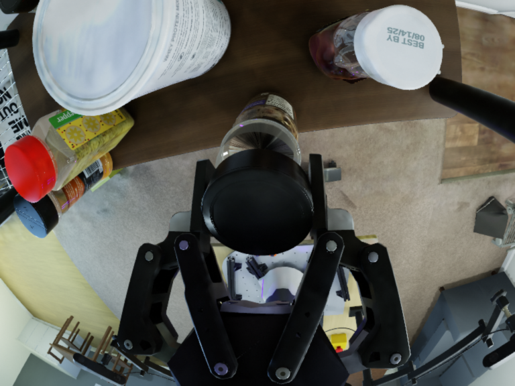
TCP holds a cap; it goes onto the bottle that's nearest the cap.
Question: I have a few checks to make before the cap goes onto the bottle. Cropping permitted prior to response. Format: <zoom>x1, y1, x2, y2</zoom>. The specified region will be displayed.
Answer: <zoom>180, 90, 350, 260</zoom>
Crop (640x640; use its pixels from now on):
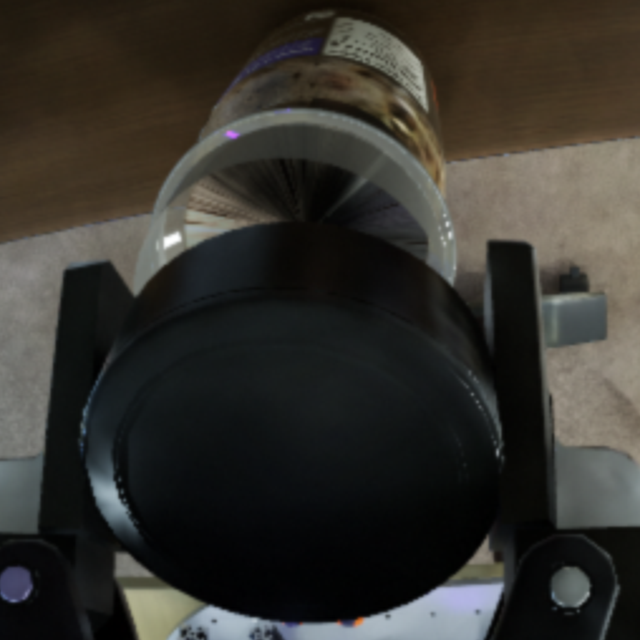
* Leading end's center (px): [302, 393]
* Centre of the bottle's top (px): [299, 263]
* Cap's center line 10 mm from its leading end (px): [295, 440]
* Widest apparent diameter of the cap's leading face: 381 px
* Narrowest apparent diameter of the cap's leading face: 307 px
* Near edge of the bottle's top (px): [329, 114]
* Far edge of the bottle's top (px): [273, 393]
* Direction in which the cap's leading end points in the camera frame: [0.10, -0.58, 0.81]
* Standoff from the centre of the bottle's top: 34.3 mm
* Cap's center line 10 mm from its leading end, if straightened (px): [294, 435]
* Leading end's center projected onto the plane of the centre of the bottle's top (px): [321, 285]
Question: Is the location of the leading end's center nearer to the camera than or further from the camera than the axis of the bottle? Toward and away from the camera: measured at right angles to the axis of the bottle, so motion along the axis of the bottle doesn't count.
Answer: Further
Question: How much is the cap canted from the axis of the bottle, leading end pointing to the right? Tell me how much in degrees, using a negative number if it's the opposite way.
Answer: -1
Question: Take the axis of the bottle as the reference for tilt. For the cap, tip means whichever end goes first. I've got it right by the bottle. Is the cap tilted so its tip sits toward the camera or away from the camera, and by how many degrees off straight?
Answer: Tip toward the camera, 4°
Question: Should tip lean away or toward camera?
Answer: away
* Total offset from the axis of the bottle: 5.3 mm
